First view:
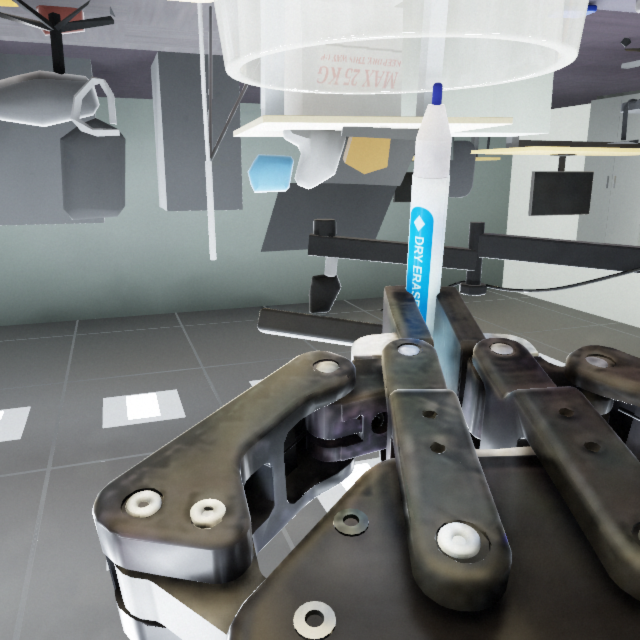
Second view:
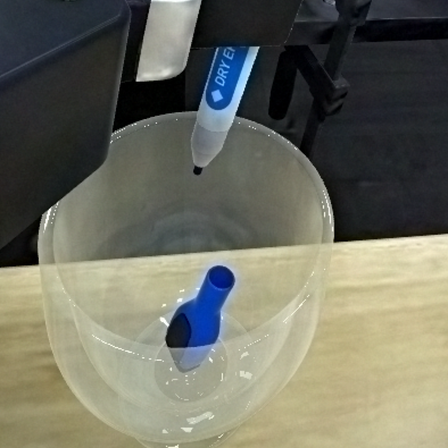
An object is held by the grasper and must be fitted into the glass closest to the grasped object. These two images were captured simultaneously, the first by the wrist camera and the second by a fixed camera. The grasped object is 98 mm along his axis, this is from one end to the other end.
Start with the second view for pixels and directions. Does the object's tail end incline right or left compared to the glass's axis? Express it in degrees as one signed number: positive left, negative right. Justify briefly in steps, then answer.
Leading end at (196, 173)
30 mm back along its center line: (221, 97)
If it were straight, that would be at (199, 101)
The difference has a component of 22.5 px right
At about 4.01 px/mm, that's 22.5 / 4.01 = 5.6 mm
Its tail end leans asin(5.6 / 30) = 11° that way, so its leading end points left
Answer: -11

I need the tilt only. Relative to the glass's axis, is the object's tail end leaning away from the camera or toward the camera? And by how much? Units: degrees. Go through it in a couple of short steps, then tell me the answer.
If it were straight, the object would be seen about 37° from end-on
It's seen about 42° from end-on
Its tail end leans 42 - 37 = 5° away from the camera, so its leading end points toward the camera
Answer: away, 5°

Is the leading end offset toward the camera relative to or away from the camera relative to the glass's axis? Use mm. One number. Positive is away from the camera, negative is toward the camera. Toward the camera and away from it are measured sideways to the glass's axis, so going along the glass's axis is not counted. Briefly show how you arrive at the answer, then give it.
The second view: leading end at (196, 173), glass at (196, 211)
The first view: leading end at (438, 82), glass at (394, 72)
Let g be the gap along the axis, d the offset away from the second view's camera, and s the offset to the right in the second view
s ≈ -0.4 mm
In the second view it looks 10.8 mm out along the axis: 0.55 g + 0.84 d = 10.8
In the first view it looks 2.5 mm out along the axis: 0.99 g + 0.07 d + 0.13 s = 2.5
Solving: g = 1.7 mm, d = 11.7 mm
Answer: 11.7
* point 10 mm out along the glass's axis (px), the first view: (394, 118)
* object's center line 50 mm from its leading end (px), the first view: (424, 276)
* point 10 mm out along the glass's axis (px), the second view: (197, 190)
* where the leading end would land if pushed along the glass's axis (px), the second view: (196, 177)
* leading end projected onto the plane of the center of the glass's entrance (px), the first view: (438, 74)

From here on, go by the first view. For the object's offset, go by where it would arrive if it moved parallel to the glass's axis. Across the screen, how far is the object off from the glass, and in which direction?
10.2 mm to the right

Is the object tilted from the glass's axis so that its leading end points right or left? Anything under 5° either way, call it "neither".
neither

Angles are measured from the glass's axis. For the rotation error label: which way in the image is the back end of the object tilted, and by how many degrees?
Left, 2°
